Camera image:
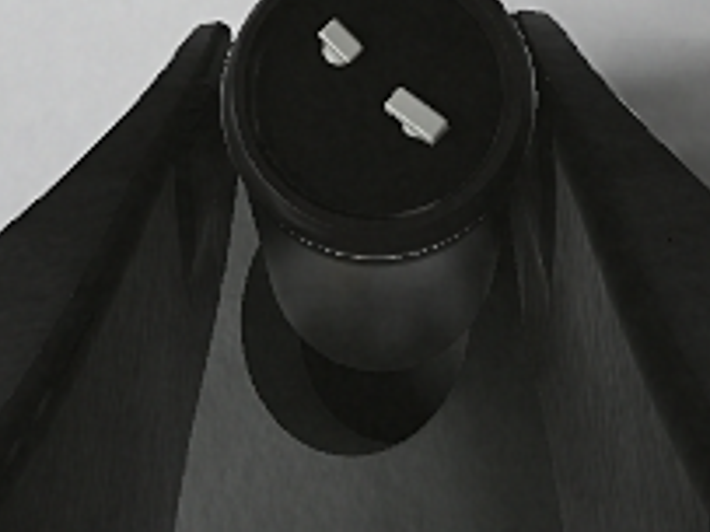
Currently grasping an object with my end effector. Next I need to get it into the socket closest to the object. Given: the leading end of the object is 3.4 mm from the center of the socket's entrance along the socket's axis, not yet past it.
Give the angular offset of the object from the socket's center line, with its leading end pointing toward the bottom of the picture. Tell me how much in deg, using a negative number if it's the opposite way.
+11
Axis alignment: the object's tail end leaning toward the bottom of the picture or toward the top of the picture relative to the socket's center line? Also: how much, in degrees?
11° up
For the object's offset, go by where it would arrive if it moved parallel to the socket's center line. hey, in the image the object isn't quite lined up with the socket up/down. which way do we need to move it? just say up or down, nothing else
down
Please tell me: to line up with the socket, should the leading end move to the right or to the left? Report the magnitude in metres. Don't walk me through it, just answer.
0.0042 m left
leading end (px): [382, 239]
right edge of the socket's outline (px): [470, 306]
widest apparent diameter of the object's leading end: 249 px
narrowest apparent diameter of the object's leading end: 226 px
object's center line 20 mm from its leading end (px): [380, 177]
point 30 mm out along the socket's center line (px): [284, 289]
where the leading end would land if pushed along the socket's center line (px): [387, 242]
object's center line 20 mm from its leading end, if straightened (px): [344, 218]
